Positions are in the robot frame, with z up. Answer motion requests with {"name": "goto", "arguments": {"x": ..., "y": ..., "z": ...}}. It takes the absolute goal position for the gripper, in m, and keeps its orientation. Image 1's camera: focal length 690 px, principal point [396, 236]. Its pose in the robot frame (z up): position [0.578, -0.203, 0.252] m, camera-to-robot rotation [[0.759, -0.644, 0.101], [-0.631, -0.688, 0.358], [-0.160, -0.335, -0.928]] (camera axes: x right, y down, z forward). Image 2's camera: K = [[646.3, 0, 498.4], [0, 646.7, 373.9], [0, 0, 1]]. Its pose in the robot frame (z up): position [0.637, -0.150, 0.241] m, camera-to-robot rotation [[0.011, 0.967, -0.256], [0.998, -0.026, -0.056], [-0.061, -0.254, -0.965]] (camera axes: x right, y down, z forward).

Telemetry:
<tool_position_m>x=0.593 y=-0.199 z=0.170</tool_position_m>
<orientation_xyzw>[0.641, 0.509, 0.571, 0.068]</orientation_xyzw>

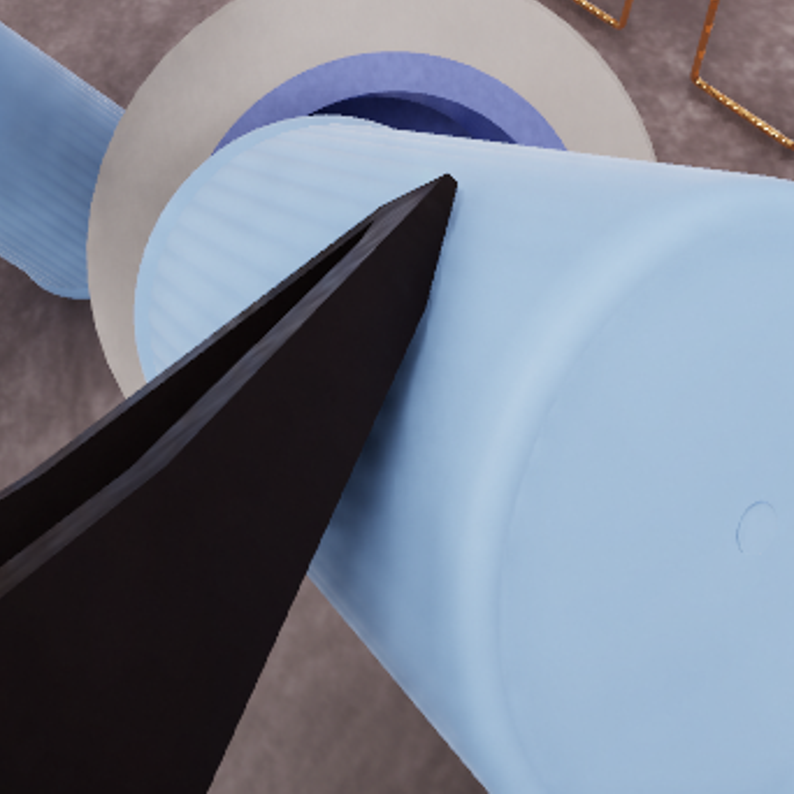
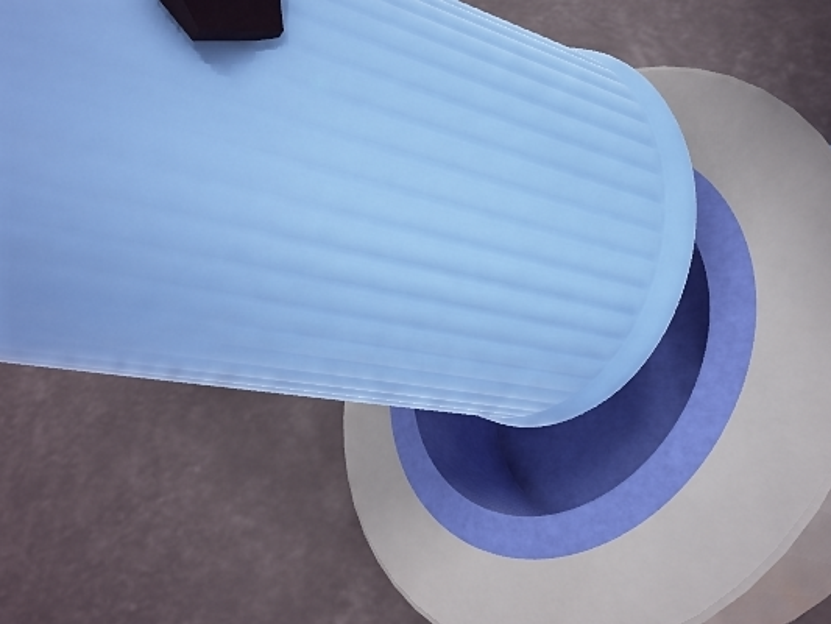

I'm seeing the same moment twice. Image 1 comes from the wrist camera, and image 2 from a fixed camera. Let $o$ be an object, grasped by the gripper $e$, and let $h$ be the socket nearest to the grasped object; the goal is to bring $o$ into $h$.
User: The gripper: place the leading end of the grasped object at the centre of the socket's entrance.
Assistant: {"name": "goto", "arguments": {"x": 0.610, "y": -0.197, "z": 0.155}}
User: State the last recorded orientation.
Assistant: [0.641, 0.509, 0.571, 0.068]
